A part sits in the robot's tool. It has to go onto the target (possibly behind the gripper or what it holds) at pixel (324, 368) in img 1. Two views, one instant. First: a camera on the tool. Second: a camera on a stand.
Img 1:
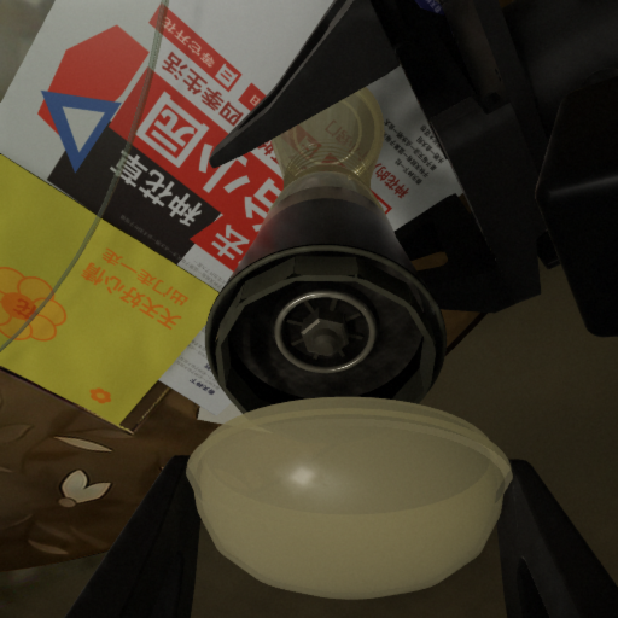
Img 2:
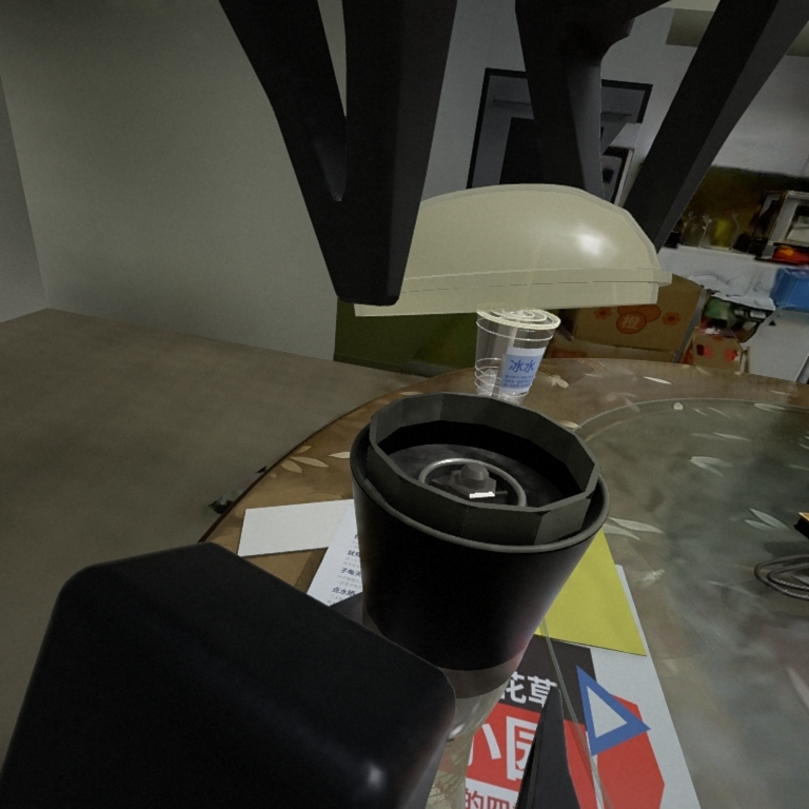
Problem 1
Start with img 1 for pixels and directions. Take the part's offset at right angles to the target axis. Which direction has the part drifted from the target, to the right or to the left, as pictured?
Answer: It has drifted to the right.
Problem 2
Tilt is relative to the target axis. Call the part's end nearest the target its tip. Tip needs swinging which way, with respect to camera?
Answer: Away from the camera.
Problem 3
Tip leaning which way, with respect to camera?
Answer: Toward the camera.
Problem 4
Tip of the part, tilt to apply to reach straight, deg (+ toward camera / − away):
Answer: -17°
